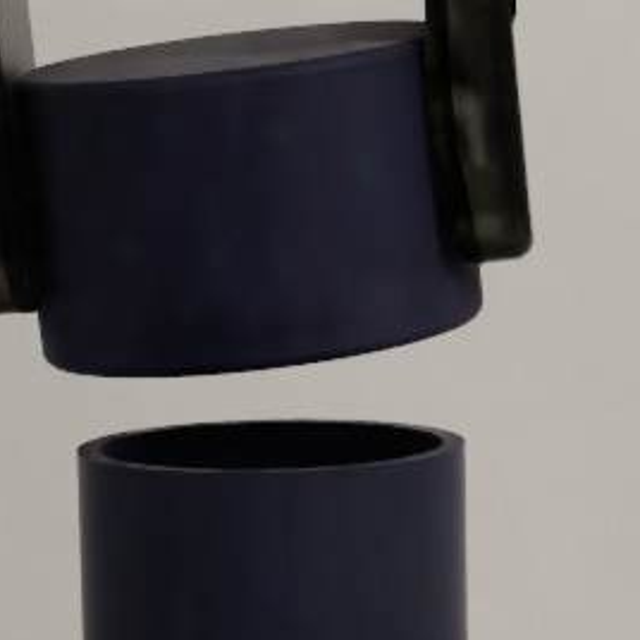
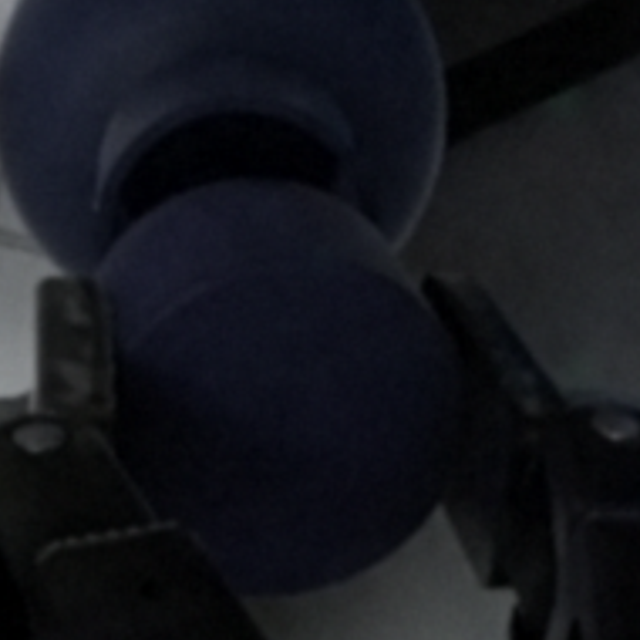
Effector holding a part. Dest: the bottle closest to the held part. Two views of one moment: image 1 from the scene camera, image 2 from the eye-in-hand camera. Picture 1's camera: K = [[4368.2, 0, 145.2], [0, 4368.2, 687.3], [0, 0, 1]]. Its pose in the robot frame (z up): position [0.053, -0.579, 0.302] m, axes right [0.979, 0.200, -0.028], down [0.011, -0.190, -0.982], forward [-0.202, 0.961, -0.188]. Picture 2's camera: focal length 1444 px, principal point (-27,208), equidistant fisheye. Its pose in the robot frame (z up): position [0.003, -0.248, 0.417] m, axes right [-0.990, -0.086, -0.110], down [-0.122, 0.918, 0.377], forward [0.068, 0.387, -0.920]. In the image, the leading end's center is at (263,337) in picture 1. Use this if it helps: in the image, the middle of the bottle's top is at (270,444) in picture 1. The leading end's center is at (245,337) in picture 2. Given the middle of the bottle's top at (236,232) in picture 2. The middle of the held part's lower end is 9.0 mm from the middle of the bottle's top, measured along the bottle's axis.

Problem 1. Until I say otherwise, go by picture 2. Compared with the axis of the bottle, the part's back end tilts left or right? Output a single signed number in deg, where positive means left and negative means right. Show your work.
Leading end at (245,337)
20 mm back along its center line: (272,411)
If it were straight, that would be at (255,418)
The difference has a component of 17.0 px right
At about 8.88 px/mm, that's 17.0 / 8.88 = 1.9 mm
Its back end leans asin(1.9 / 20) = 5° that way, so its leading end points left
Answer: -5
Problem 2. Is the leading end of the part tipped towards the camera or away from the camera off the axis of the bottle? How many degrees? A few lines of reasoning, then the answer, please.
If it were straight, the part would be seen about 27° from end-on
It's seen about 26° from end-on
Its back end leans 27 - 26 = 1° towards the camera, so its leading end points away from the camera
Answer: 1° away
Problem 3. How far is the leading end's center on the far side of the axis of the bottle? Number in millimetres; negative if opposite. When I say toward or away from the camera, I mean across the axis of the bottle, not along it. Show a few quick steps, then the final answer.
Picture 2: leading end at (245,337), bottle at (236,232)
Picture 1: leading end at (263,337), bottle at (270,444)
Let g be the gap along the axis, d the offset away from picture 2's camera, and s the offset to the right in picture 2
s ≈ -0.7 mm
In picture 2 it looks 13.0 mm out along the axis: 0.4 g + 0.92 d = 13.0
In picture 1 it looks 10.3 mm out along the axis: 0.99 g + 0.13 d - 0.01 s = 10.3
Solving: g = 9.1 mm, d = 10.2 mm
Answer: 10.2
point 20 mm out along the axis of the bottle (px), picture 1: (265,230)
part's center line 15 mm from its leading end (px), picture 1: (245,181)
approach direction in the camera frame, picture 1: [0.03, 0.98, 0.19]
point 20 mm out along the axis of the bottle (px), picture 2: (246,301)
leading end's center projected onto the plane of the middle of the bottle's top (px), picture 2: (241,305)
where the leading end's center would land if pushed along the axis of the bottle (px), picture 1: (265,430)
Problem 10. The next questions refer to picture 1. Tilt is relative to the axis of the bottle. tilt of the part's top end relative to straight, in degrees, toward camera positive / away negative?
+2°
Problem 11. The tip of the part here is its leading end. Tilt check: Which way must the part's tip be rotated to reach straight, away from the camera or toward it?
The tip must be rotated 2° toward the camera.
